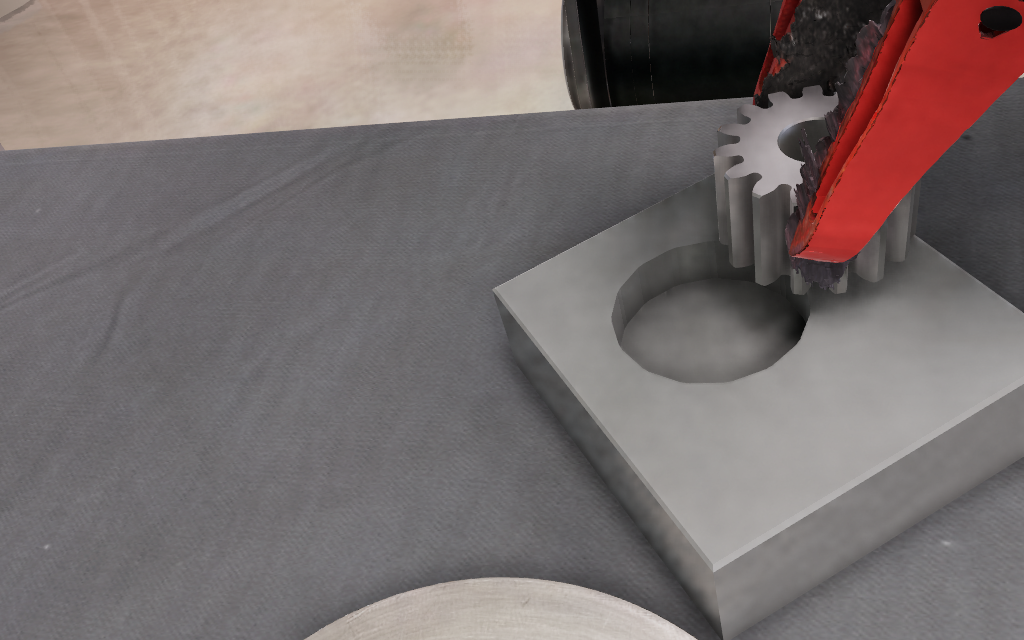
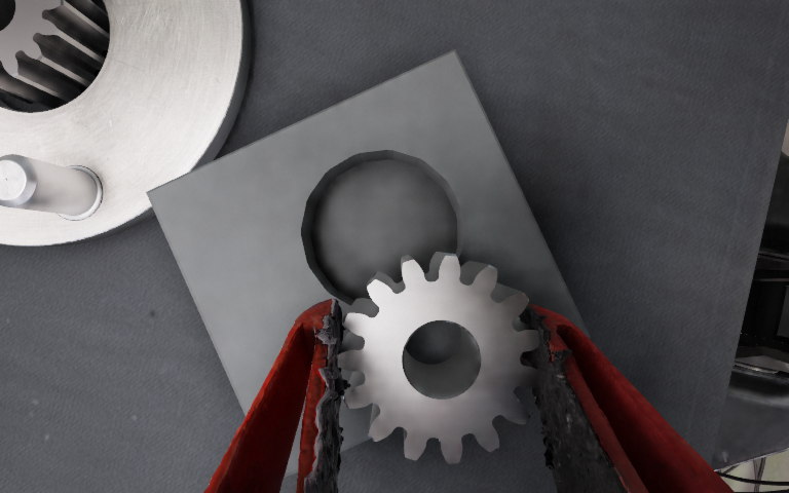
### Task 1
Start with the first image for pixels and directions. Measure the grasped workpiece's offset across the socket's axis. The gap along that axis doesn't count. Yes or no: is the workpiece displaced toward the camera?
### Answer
No
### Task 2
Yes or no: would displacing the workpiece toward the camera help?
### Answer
Yes
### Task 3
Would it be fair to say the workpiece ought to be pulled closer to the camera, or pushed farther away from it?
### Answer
pulled
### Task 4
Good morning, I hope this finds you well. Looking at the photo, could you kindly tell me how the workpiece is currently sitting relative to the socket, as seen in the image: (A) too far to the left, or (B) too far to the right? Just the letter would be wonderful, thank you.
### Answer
B
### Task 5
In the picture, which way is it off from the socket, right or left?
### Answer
right
